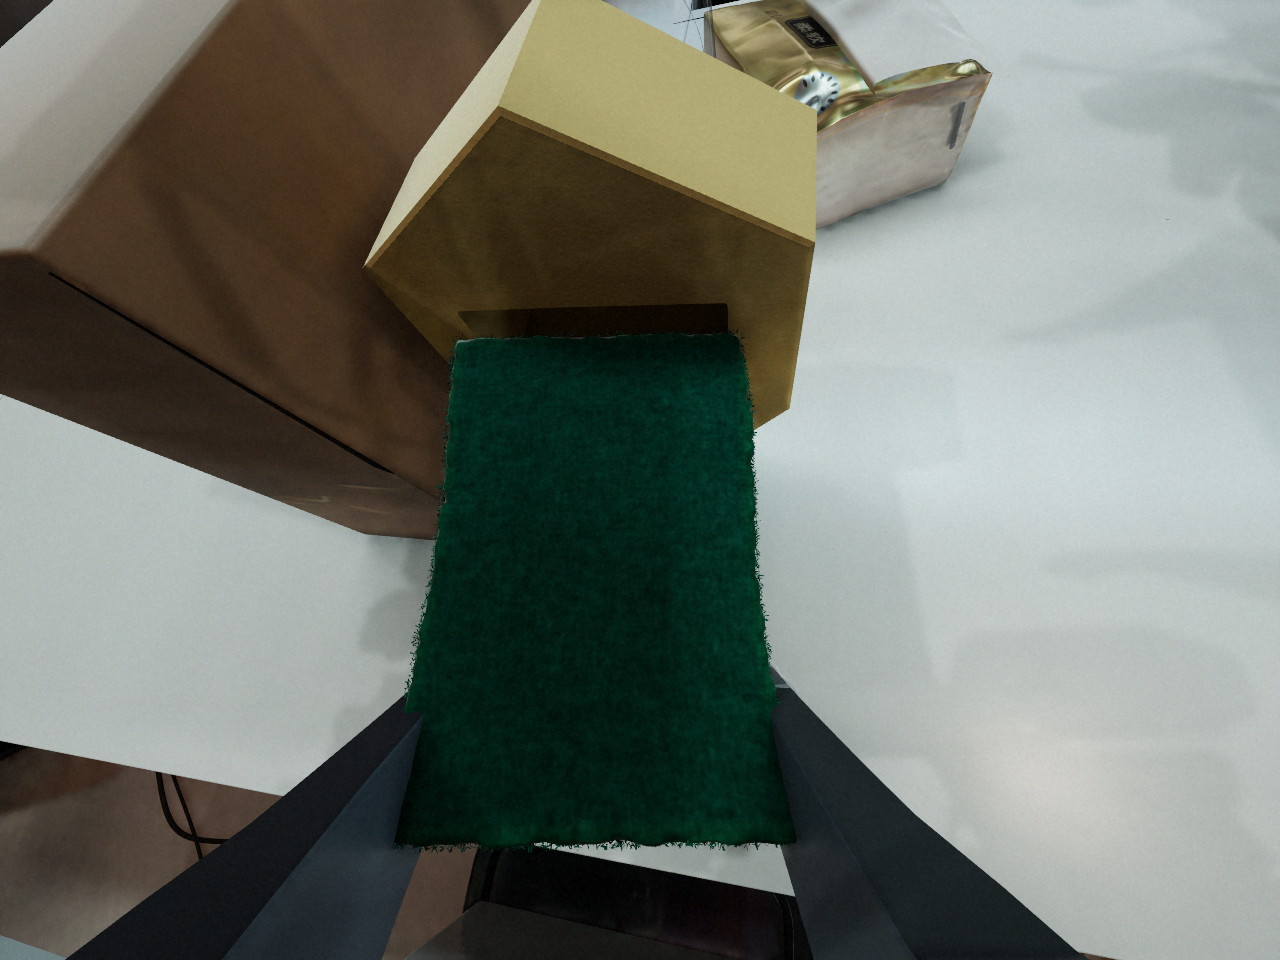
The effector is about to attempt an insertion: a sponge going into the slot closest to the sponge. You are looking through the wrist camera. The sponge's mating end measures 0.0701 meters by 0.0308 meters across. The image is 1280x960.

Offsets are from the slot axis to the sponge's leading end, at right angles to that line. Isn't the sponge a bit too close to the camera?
Yes
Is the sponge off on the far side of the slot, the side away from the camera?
No
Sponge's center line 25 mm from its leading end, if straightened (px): (584, 449)
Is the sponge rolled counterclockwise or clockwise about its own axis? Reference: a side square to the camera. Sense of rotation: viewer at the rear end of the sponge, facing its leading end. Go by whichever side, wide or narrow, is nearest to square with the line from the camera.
Counterclockwise
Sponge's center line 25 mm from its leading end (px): (601, 450)
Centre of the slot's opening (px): (599, 348)
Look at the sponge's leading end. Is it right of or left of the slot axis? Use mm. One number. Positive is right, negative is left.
1.8
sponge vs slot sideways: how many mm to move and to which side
1.8 mm, left
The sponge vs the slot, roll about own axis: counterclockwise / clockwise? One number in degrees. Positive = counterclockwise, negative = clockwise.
-11
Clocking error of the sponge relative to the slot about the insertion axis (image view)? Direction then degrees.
CW 11 deg
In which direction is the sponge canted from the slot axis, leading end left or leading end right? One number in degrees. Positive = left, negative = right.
9
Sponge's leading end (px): (602, 365)
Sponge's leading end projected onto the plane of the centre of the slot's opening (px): (607, 341)
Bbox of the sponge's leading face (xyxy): [451, 324, 742, 397]
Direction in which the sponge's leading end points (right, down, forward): [-0.01, -0.93, 0.37]
